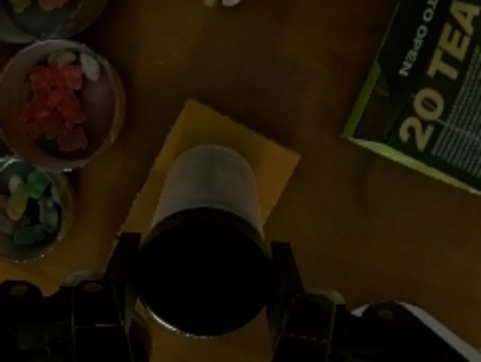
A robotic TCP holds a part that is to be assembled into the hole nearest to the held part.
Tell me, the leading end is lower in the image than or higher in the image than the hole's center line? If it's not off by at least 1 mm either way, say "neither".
higher
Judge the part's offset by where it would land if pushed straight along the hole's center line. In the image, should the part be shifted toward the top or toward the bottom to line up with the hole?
Toward the bottom
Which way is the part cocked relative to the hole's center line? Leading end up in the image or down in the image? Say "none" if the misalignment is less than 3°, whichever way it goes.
up
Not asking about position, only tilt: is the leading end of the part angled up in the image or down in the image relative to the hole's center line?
up
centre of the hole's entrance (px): (211, 187)
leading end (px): (211, 185)
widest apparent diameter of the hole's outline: 88 px
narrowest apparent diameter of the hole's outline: 86 px
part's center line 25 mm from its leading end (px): (209, 205)
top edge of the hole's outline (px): (211, 143)
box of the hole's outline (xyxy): [167, 143, 255, 230]
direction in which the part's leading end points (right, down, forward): [0.06, -0.25, 0.97]
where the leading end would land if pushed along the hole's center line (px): (211, 182)
